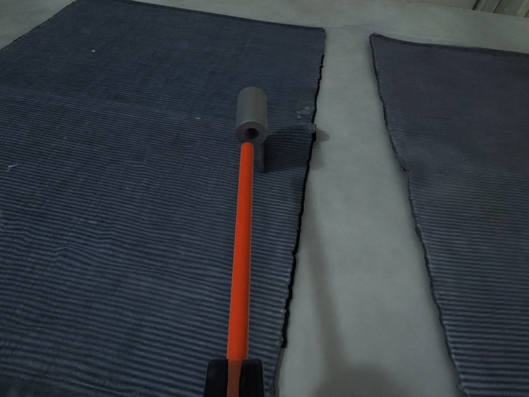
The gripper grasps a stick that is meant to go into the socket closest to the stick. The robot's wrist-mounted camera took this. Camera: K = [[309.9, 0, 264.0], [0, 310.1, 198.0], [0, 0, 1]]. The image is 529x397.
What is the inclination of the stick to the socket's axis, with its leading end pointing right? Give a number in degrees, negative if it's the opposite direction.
1

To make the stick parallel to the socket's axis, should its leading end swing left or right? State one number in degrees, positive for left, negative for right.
1

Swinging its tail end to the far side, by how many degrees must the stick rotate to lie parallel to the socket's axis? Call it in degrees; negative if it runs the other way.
3

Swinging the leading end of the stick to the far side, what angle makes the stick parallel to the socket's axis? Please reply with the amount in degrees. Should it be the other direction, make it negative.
-3

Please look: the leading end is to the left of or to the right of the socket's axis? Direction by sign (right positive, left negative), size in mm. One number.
-2.4

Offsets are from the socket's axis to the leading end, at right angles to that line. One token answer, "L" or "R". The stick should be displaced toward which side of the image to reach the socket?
R

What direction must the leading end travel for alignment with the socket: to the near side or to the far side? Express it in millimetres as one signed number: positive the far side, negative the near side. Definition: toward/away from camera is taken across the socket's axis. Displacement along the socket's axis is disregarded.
-1.0

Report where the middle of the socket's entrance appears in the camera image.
(251, 134)

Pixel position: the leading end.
(247, 147)

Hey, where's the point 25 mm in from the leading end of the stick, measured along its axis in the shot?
(246, 173)

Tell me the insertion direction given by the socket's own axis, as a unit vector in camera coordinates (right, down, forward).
[-0.01, -0.79, 0.62]

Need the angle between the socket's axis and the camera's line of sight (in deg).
40

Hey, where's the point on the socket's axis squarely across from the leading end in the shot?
(251, 146)

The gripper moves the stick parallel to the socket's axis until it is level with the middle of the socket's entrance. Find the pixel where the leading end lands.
(247, 135)

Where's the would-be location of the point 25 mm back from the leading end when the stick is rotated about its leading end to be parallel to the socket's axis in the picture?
(246, 175)

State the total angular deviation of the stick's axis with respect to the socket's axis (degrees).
3

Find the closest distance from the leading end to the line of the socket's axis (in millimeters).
2.6
